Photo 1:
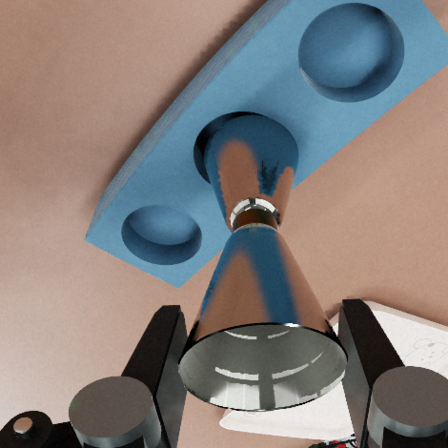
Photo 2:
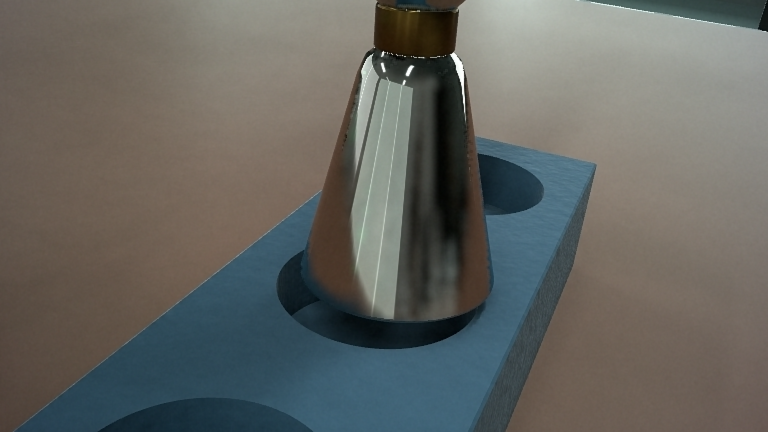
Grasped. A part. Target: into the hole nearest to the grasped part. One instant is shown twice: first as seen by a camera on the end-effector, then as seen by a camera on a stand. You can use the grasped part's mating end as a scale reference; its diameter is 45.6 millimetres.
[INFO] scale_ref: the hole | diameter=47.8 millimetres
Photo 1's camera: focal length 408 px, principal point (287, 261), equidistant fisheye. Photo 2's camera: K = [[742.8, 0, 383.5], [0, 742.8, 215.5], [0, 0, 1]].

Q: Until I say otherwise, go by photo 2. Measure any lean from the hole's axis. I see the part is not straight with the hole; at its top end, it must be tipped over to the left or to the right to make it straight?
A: It must be tipped to the right.
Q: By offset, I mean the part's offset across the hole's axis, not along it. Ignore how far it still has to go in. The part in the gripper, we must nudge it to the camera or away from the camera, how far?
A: To the camera, 2.0 mm.
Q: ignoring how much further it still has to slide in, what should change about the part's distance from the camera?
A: make it closer
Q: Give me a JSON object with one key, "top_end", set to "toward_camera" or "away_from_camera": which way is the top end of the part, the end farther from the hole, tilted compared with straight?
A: {"top_end": "away_from_camera"}
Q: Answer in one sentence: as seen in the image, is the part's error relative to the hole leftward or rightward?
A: Its error is rightward.
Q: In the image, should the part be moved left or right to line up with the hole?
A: Left
